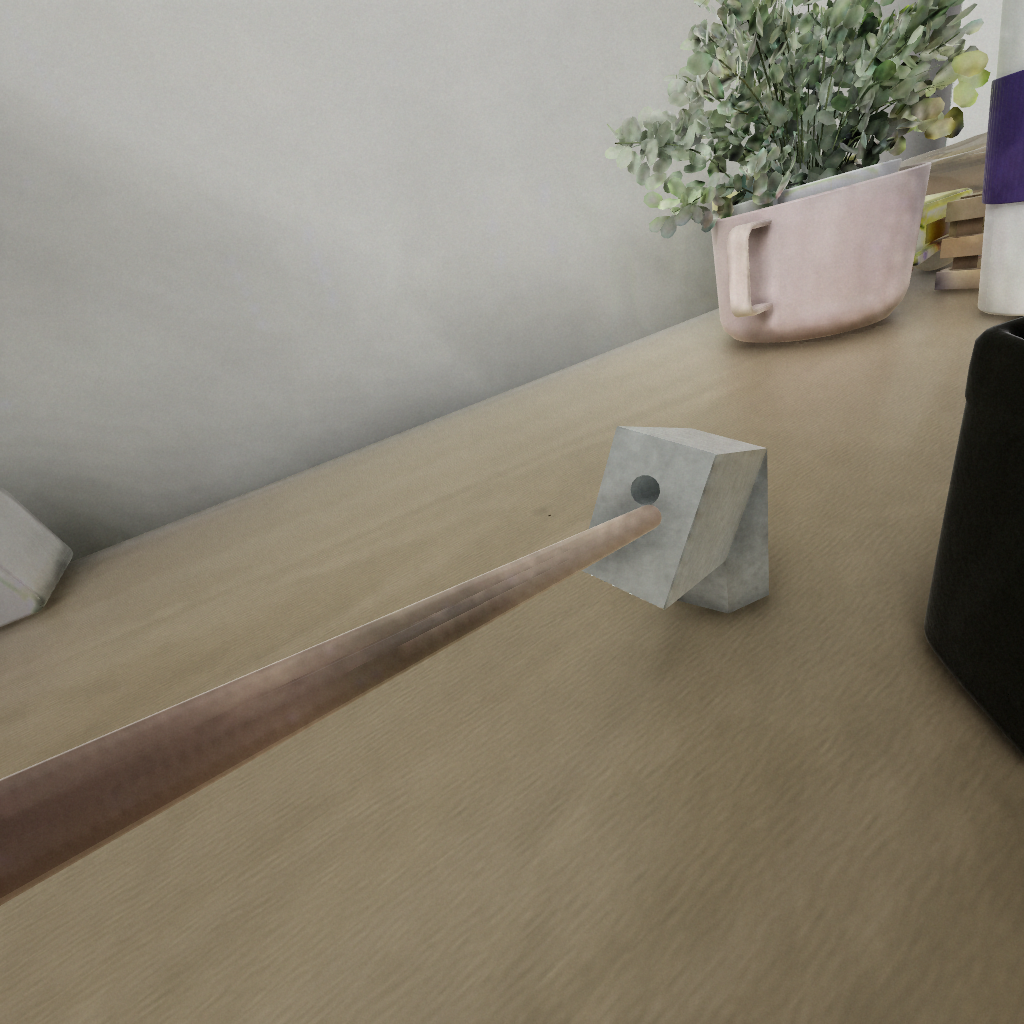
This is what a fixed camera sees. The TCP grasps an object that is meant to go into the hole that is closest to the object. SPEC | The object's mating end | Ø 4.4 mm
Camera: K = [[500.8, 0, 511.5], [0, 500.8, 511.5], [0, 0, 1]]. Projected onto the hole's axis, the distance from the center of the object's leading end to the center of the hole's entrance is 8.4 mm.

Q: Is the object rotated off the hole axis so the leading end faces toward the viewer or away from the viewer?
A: Toward
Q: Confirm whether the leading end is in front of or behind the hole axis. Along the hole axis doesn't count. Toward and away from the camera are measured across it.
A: In front
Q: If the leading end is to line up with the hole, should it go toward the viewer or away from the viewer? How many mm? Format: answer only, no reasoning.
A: Away, 3.2 mm
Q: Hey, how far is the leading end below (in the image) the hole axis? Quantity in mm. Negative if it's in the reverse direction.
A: 4.5
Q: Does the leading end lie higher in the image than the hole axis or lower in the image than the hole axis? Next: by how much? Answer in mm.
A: Lower, 4.5 mm
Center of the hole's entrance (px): (645, 490)
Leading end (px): (651, 515)
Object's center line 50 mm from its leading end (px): (414, 633)
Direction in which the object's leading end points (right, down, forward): [0.61, -0.19, 0.77]
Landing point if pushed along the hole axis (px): (669, 509)
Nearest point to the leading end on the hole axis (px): (625, 494)
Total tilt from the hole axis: 4.5°
